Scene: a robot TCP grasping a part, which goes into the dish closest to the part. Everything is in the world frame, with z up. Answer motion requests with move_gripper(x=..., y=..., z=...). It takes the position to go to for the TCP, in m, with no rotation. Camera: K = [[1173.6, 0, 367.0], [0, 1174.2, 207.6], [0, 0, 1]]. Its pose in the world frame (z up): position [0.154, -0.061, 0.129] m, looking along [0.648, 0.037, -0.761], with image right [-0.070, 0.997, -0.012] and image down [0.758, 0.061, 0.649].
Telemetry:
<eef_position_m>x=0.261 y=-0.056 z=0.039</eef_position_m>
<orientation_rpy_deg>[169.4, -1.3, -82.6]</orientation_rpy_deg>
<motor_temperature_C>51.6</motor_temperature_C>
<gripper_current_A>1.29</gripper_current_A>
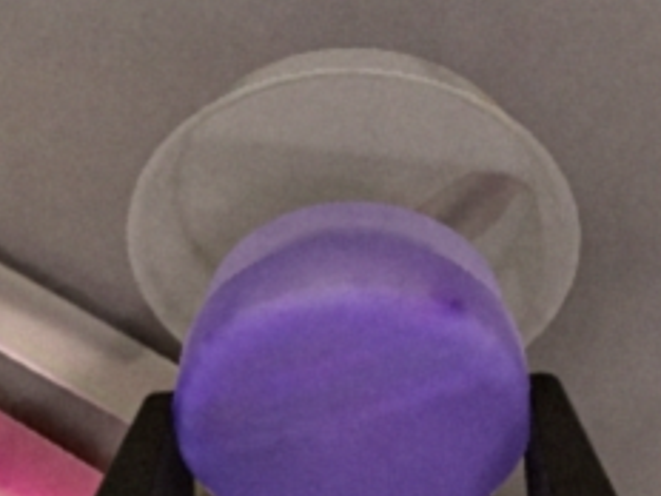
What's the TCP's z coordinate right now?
0.039

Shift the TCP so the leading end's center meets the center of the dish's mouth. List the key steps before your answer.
Now at x=0.261 y=-0.056 z=0.039
Move by x=0.000 y=0.000 z=-0.013
x: 0.261 + 0.000 = 0.261
y: -0.056 + 0.000 = -0.056
z: 0.039 - 0.013 = 0.026
Final answer: move_gripper(x=0.261, y=-0.056, z=0.026)
